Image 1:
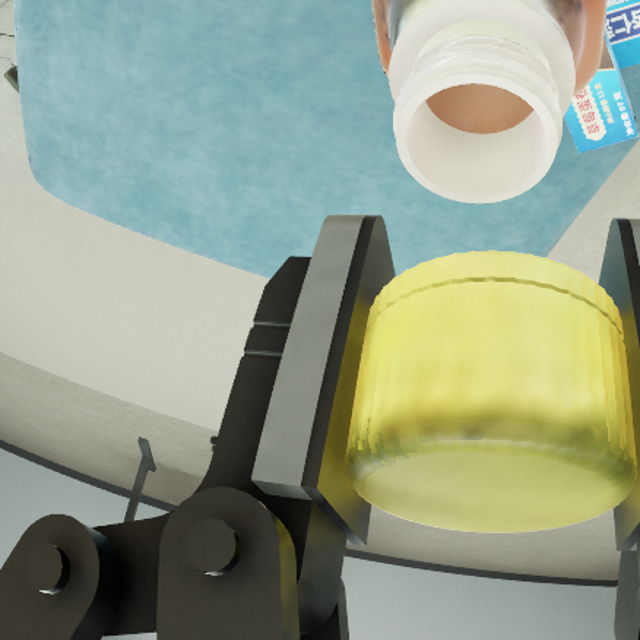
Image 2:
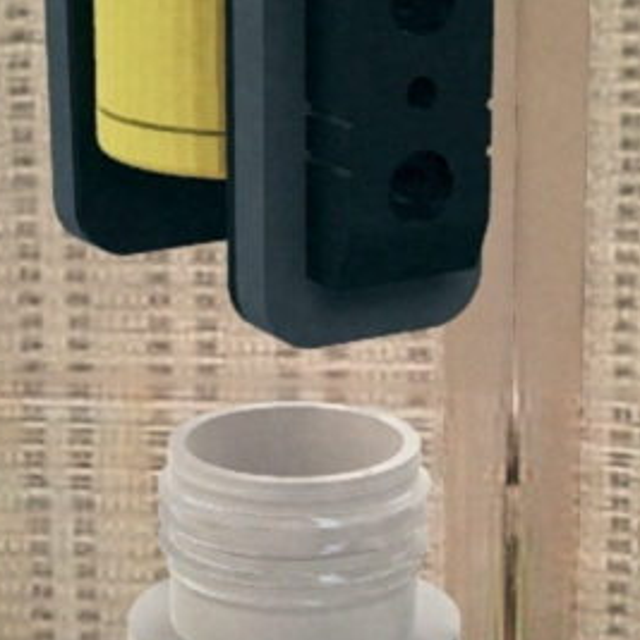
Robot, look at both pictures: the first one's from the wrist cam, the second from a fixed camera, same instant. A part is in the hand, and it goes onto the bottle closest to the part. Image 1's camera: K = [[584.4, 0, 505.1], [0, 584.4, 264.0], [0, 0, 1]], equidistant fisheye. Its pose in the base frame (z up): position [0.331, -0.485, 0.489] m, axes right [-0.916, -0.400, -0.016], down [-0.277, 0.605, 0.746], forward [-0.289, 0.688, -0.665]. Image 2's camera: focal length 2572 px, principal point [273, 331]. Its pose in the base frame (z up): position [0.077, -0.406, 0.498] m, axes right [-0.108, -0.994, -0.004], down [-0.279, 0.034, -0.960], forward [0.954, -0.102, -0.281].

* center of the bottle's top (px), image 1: [476, 143]
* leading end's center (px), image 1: [494, 332]
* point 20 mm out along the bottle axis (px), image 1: [467, 237]
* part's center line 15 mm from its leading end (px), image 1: [491, 445]
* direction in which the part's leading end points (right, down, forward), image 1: [0.01, -0.75, 0.66]
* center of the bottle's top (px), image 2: [294, 439]
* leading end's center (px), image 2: [264, 143]
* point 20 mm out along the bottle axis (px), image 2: [294, 243]
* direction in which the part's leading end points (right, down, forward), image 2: [0.01, 0.96, 0.29]
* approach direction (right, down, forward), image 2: [0.00, 0.96, 0.28]
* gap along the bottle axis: 31.1 mm
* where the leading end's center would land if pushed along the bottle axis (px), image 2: [266, 459]
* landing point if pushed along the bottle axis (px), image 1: [500, 170]

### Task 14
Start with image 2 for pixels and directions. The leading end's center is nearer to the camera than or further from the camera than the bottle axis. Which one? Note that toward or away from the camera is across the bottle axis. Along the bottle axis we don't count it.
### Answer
nearer

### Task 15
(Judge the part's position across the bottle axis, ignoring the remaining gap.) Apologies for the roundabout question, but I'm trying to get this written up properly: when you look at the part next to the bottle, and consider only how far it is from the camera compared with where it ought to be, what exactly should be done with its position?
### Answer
Move it farther from the camera

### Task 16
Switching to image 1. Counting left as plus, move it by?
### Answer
4.0 mm
